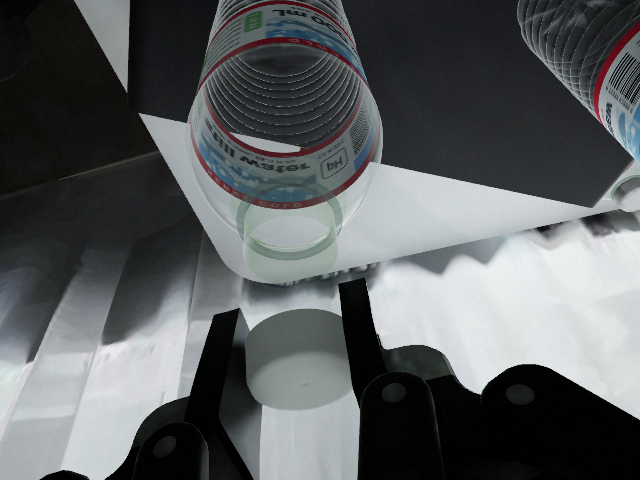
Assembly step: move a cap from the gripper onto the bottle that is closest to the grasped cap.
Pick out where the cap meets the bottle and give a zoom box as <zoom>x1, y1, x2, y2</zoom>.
<zoom>130, 80, 480, 430</zoom>
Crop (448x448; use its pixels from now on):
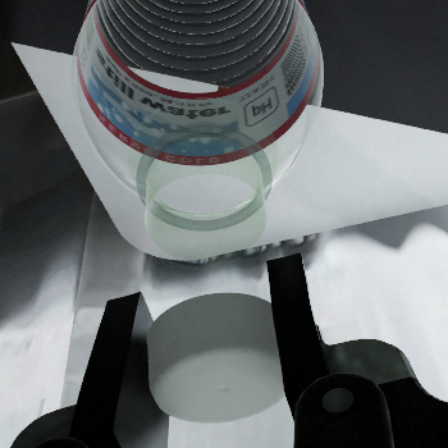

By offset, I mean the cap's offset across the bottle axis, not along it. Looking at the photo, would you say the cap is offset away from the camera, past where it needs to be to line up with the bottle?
Yes

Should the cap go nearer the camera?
Yes

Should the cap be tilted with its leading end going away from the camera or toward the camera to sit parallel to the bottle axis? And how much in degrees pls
0°

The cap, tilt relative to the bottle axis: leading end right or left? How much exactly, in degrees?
Left, 3°

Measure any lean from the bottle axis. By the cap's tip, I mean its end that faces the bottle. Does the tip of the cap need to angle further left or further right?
Further right
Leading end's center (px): (217, 338)
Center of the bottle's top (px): (204, 184)
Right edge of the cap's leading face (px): (287, 330)
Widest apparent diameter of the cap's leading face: 142 px
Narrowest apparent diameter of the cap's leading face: 83 px
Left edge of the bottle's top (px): (135, 187)
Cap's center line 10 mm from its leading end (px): (223, 383)
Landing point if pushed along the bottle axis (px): (212, 239)
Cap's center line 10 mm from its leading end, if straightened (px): (220, 383)
